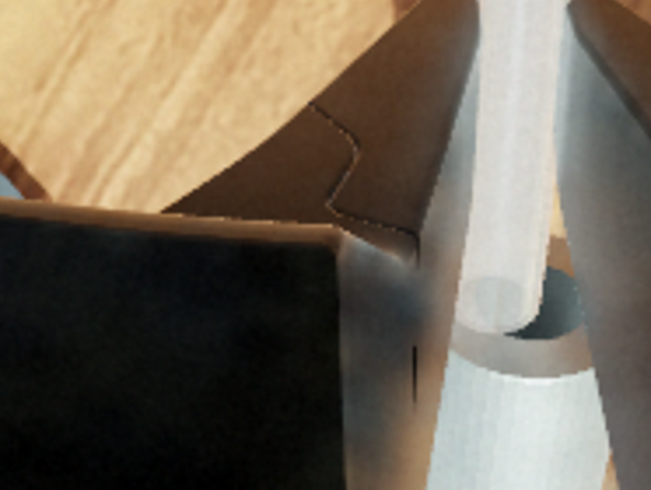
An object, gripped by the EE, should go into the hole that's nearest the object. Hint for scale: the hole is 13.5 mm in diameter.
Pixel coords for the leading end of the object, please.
(493, 301)
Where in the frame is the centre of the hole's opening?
(531, 300)
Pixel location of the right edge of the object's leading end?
(539, 306)
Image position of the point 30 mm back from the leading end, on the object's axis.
(514, 86)
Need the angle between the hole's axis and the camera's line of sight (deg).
47°
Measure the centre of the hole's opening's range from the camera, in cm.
13.3 cm
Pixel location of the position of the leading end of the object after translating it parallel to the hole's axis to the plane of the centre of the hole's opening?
(491, 315)
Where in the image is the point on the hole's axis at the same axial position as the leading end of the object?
(533, 286)
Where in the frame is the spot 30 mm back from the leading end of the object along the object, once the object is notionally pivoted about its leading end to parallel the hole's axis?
(515, 85)
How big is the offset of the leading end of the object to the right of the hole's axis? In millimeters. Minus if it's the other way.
-4
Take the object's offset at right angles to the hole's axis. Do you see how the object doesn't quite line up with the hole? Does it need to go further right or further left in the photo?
It needs to go further right.
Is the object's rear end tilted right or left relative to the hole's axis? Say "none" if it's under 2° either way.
none
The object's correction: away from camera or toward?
Away from the camera.
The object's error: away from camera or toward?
Toward the camera.
